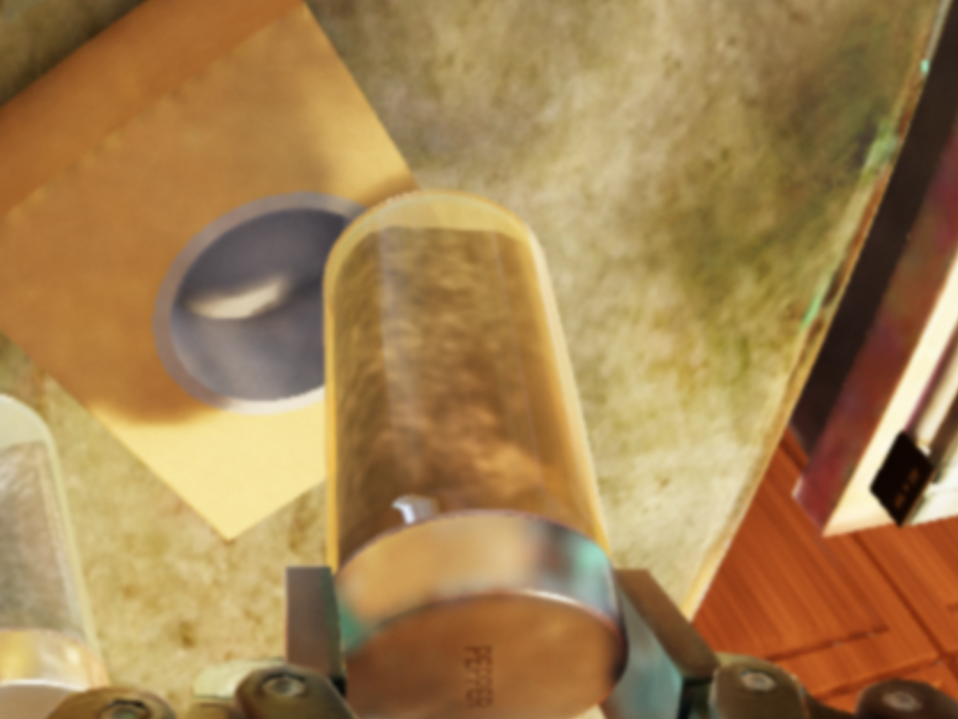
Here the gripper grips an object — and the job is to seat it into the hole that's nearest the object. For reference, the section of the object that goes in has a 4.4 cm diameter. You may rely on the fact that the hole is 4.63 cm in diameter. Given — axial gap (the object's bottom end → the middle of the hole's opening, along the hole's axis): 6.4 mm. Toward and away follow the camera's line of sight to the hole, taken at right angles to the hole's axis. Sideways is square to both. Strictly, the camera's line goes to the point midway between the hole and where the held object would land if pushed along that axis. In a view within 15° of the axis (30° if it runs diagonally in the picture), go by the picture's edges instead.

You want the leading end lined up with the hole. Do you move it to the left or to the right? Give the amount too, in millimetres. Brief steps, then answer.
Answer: Leading end at (434, 274), hole at (284, 310)
Gap along the axis ≈ 6.4 mm
Pushed straight in, it lands at (422, 258)
Its miss has a component of 145.2 px to the right
Scale that way ≈ 4.97 px/mm
Offset = 145.2 / 4.97 = 29.2 mm
=> 29.2 mm left
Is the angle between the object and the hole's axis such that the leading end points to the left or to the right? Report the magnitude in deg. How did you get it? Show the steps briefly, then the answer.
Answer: Leading end at (434, 274)
50 mm back along its center line: (457, 462)
If it were straight, that would be at (546, 435)
The difference has a component of 90.3 px to the left
At about 5.95 px/mm, that's 90.3 / 5.95 = 15.2 mm
Its tail end leans asin(15.2 / 50) = 18° that way, so its leading end points to the right
=> 18° right
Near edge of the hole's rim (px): (228, 230)
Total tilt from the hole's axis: 18°
